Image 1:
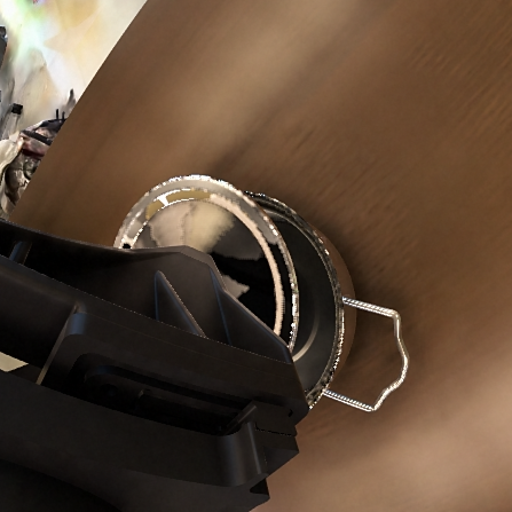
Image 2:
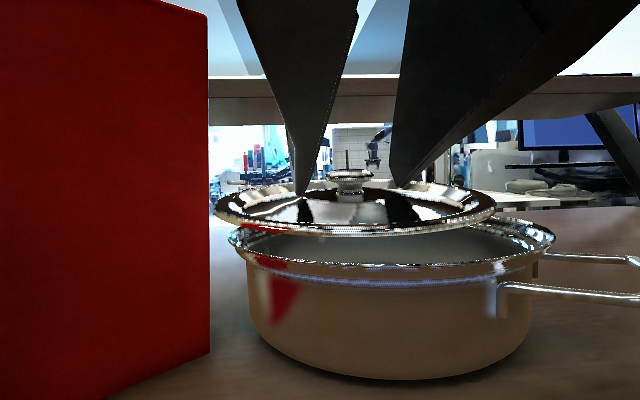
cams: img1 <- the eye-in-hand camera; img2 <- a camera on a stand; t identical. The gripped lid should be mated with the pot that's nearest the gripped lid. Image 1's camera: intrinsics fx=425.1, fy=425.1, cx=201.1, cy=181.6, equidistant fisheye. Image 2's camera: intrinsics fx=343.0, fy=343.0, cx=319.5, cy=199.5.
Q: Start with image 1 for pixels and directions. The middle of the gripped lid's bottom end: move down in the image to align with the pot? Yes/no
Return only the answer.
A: yes

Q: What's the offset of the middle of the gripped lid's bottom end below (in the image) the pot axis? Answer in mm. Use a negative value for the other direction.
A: -9

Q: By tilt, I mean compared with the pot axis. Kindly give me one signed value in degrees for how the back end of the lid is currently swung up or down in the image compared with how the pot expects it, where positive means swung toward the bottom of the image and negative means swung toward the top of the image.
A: +5°

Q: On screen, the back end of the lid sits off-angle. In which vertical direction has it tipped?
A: Down

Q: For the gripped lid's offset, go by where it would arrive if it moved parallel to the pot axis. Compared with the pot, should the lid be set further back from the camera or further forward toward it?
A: Further forward

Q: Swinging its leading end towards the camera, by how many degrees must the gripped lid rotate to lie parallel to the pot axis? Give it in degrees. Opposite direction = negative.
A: 3
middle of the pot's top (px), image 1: [226, 315]
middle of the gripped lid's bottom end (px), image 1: [190, 297]
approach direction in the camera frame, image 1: [0.67, 0.16, 0.72]
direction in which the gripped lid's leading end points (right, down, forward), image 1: [0.63, 0.09, 0.77]
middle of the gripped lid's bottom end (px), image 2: [349, 204]
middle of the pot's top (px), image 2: [378, 225]
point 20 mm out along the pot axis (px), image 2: [377, 166]
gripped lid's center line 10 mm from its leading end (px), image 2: [349, 178]
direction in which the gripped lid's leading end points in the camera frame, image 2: [0.02, 0.98, 0.18]
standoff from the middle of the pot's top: 6 mm
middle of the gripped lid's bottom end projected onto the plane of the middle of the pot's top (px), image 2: [350, 220]
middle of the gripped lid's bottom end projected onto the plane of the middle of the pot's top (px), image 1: [200, 297]

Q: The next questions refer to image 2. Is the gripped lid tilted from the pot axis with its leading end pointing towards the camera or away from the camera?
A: away
